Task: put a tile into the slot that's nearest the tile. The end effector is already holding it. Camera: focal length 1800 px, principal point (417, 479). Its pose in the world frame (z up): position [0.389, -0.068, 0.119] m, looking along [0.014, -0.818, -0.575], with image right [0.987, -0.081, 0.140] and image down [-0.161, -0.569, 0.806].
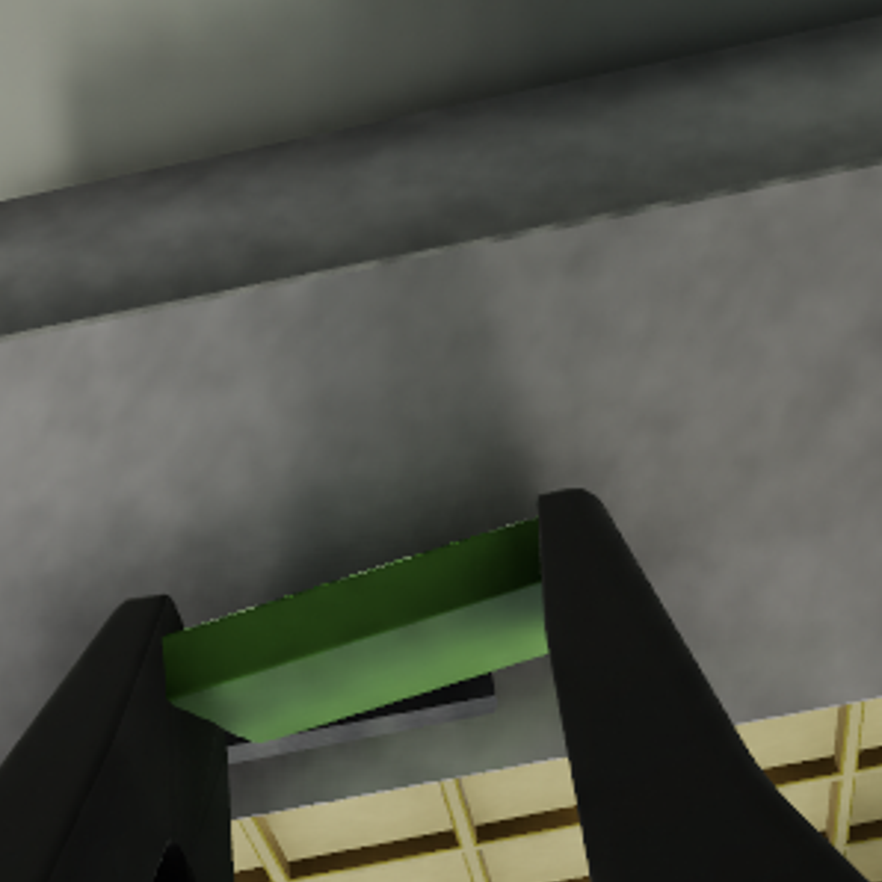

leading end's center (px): (415, 667)
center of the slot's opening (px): (287, 692)
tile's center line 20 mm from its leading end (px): (367, 621)
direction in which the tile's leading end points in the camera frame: [0.14, 0.24, 0.96]

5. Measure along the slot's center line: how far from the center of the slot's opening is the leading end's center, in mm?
Hard to tell from nearly end-on: roughly 0 to 11 mm. A look from the side would help.
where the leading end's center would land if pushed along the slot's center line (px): (416, 665)
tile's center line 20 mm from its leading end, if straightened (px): (398, 691)

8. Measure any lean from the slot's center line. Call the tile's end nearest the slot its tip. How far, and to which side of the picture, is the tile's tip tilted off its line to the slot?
5° to the right

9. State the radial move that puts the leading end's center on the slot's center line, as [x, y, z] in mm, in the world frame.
[-9.5, -0.7, 0.1]

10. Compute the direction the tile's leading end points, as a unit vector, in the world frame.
[0.12, -0.93, -0.34]

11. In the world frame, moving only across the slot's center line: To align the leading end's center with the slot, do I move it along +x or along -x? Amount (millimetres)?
-x, 10 mm

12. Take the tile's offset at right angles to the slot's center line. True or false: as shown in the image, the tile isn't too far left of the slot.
True

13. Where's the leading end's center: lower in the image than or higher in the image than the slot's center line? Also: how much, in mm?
higher, 2 mm

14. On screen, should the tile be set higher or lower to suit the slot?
lower

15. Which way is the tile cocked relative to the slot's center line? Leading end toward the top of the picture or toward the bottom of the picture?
down

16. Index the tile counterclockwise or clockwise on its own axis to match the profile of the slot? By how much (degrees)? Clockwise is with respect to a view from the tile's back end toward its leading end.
clockwise, 7°

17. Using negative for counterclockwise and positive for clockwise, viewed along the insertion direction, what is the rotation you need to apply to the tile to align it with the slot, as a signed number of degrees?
+7°

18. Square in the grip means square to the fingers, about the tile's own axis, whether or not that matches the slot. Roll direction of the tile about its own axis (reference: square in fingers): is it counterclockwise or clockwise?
counterclockwise
